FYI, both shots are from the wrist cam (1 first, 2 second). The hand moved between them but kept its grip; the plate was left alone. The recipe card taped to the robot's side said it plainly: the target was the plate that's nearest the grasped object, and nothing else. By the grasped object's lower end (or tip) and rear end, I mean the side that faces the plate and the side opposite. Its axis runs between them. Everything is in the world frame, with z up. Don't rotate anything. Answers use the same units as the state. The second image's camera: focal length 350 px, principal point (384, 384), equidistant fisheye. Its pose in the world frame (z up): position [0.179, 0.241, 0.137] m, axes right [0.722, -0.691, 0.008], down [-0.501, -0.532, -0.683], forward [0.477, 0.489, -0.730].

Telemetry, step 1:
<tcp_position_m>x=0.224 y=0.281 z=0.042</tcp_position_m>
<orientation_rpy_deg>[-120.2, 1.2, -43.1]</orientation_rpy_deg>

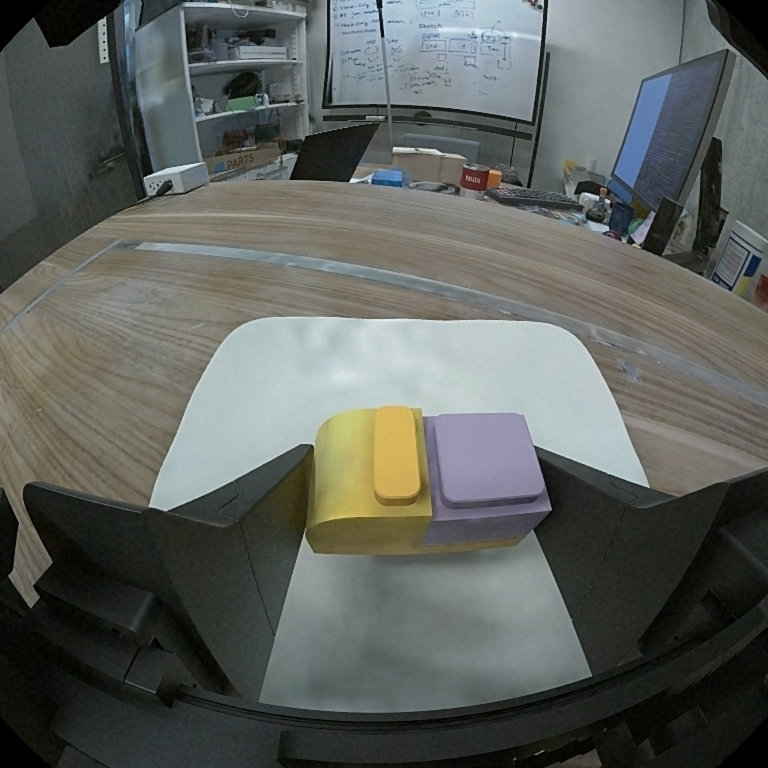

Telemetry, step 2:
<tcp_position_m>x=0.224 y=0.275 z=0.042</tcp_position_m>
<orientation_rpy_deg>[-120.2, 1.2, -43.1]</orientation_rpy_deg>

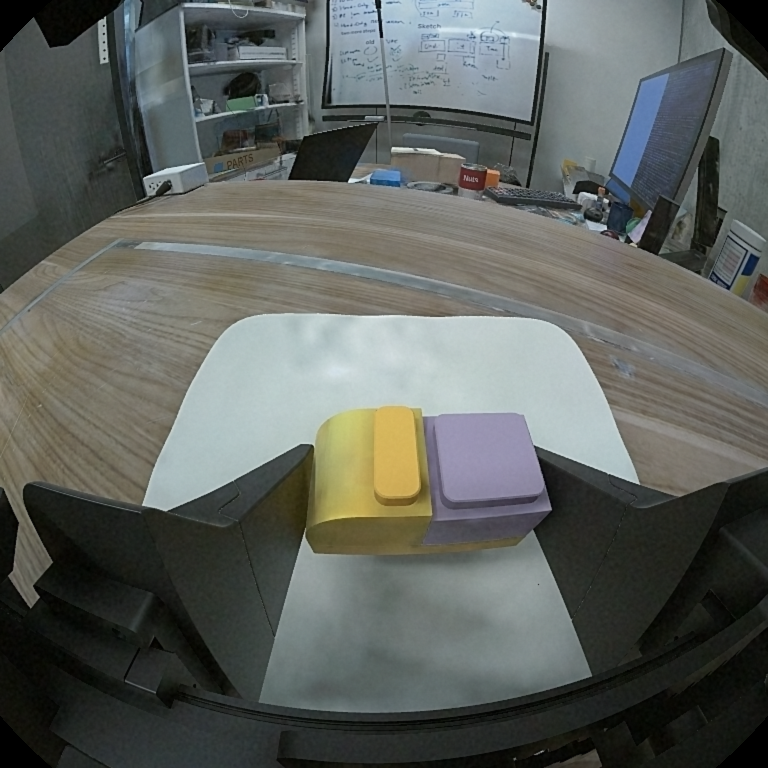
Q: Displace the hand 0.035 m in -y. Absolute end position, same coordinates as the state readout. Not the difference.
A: x=0.224 y=0.240 z=0.042
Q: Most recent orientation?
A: [-120.2, 1.2, -43.1]
